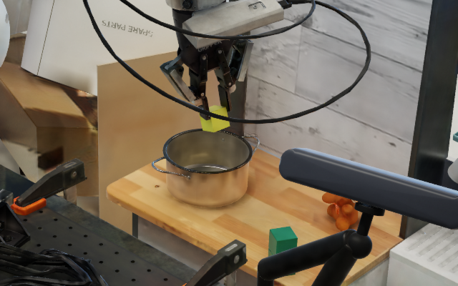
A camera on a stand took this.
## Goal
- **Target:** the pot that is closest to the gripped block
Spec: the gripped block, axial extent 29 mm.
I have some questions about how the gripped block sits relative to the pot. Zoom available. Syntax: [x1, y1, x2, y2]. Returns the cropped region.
[140, 50, 330, 240]
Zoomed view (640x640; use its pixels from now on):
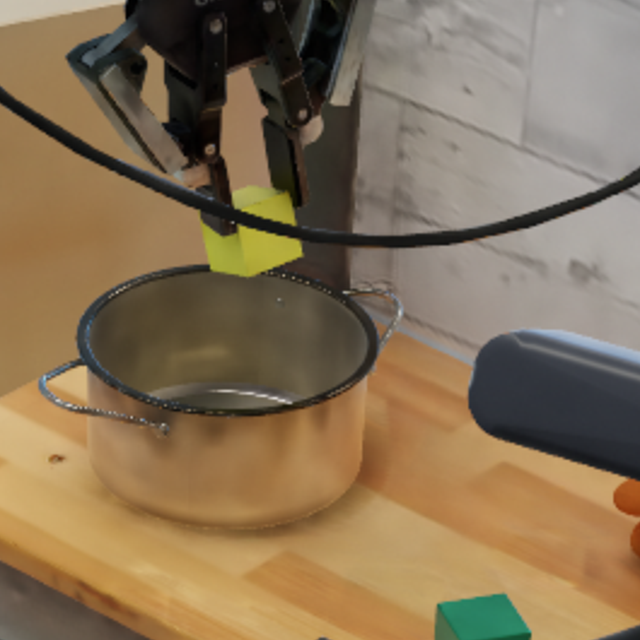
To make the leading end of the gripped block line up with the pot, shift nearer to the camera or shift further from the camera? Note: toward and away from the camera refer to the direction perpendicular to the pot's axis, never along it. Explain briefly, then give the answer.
Bottom at [256, 263], pot at [228, 335]
Gap along the axis ≈ 31.5 mm
Pushed straight in, it lands at [254, 327]
Its miss has a component of 9.1 px further from the camera
Scale that way ≈ 1.16 px/mm
Offset = 9.1 / 1.16 = 7.8 mm
=> nearer
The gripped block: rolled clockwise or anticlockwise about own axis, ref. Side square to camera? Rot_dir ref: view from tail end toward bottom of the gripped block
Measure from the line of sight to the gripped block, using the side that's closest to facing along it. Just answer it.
anticlockwise
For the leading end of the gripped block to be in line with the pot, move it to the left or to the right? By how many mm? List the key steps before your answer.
Bottom at [256, 263], pot at [228, 335]
Gap along the axis ≈ 31.5 mm
Pushed straight in, it lands at [254, 327]
Its miss has a component of 26.4 px to the right
Scale that way ≈ 2.34 px/mm
Offset = 26.4 / 2.34 = 11.3 mm
=> left, 11.3 mm
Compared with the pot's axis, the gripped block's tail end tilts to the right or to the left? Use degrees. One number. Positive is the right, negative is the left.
-14
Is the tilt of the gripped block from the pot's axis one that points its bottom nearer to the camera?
yes
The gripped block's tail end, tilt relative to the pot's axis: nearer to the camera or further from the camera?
further
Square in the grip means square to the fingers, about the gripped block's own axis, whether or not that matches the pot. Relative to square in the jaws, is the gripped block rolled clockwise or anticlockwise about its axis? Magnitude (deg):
anticlockwise, 8°
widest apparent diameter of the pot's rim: 281 px
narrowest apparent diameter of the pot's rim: 140 px
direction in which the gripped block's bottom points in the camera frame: [0.20, 0.94, 0.27]
